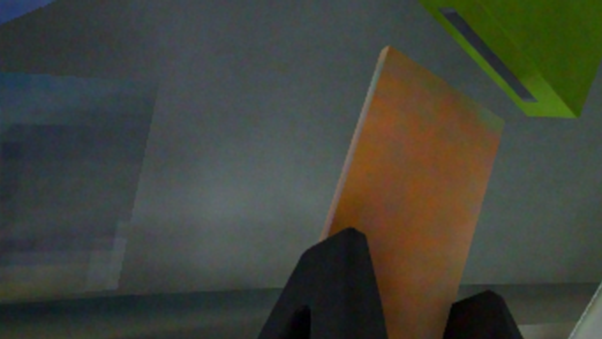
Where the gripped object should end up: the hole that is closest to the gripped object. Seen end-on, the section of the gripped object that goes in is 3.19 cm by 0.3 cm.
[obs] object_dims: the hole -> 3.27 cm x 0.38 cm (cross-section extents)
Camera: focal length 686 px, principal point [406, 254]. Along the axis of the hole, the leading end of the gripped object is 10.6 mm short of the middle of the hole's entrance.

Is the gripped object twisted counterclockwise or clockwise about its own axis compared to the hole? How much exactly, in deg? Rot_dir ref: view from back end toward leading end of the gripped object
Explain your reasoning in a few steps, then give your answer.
Across its leading end, its midline runs from [385, 47] to [501, 120]
Matched to the hole, that would run from [400, 41] to [486, 123]
So it's rolled about 16° counterclockwise
Answer: counterclockwise, 16°

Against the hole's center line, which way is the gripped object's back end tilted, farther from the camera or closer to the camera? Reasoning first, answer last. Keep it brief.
Leading end at [446, 85]
30 mm back along its center line: [406, 216]
If it were straight, that would be at [393, 214]
The difference has a component of 2.8 px closer to the camera
At about 0.97 px/mm, that's 2.8 / 0.97 = 2.9 mm
Its back end leans asin(2.9 / 30) = 6° that way, so its leading end points farther from the camera
Answer: closer

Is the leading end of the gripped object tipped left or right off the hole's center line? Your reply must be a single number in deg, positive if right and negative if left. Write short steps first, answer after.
Leading end at [446, 85]
30 mm back along its center line: [406, 216]
If it were straight, that would be at [393, 214]
The difference has a component of 13.5 px right
At about 4.94 px/mm, that's 13.5 / 4.94 = 2.7 mm
Its back end leans asin(2.7 / 30) = 5° that way, so its leading end points left
Answer: -5

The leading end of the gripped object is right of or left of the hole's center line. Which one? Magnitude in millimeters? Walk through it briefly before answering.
Leading end at [446, 85], hole at [491, 58]
Gap along the axis ≈ 10.6 mm
Pushed straight in, it lands at [464, 42]
Its miss has a component of 31.1 px left
Scale that way ≈ 4.65 px/mm
Offset = 31.1 / 4.65 = 6.7 mm
Answer: left, 6.7 mm
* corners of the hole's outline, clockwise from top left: [442, 13], [456, 12], [534, 98], [521, 98]
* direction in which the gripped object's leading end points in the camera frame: [0.28, -0.93, 0.24]
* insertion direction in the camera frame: [0.37, -0.92, 0.15]
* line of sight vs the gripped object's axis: 62°
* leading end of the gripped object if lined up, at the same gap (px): [473, 102]
